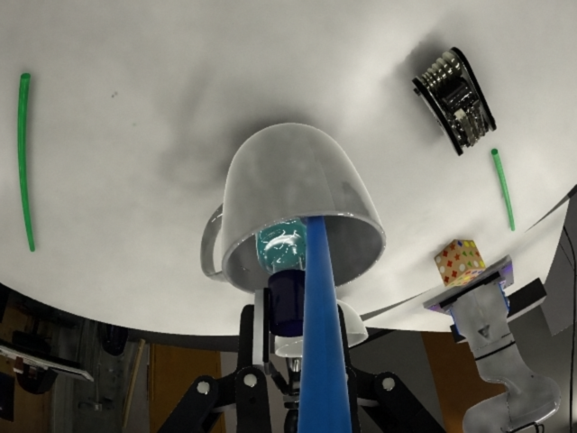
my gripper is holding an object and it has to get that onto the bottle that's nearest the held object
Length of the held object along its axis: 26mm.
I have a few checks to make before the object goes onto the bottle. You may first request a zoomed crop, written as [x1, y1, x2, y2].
[220, 230, 350, 360]
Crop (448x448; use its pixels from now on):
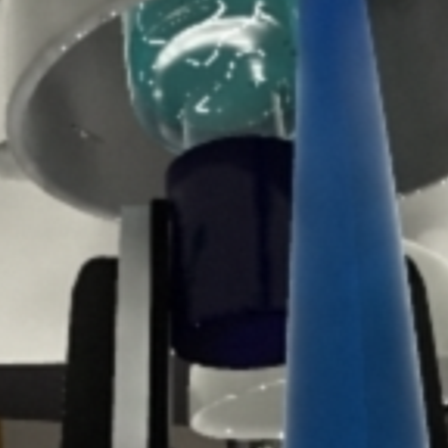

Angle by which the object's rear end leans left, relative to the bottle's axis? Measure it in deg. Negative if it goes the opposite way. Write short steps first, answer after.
Leading end at (240, 174)
20 mm back along its center line: (253, 300)
If it were straight, that would be at (259, 304)
The difference has a component of 5.6 px left
At about 7.41 px/mm, that's 5.6 / 7.41 = 0.8 mm
Its rear end leans asin(0.8 / 20) = 2° that way, so its leading end points right
Answer: 2

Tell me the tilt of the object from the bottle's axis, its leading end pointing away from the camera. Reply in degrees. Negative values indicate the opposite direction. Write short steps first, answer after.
Leading end at (240, 174)
20 mm back along its center line: (253, 300)
If it were straight, that would be at (259, 304)
The difference has a component of 3.6 px towards the camera
At about 2.18 px/mm, that's 3.6 / 2.18 = 1.7 mm
Its rear end leans asin(1.7 / 20) = 5° that way, so its leading end points away from the camera
Answer: 5
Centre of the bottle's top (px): (229, 106)
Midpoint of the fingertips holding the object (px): (249, 238)
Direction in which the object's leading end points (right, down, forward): [-0.08, -0.73, 0.68]

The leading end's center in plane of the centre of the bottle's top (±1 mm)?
No
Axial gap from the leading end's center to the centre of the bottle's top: 12.6 mm
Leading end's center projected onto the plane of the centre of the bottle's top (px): (230, 100)
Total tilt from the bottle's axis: 5°
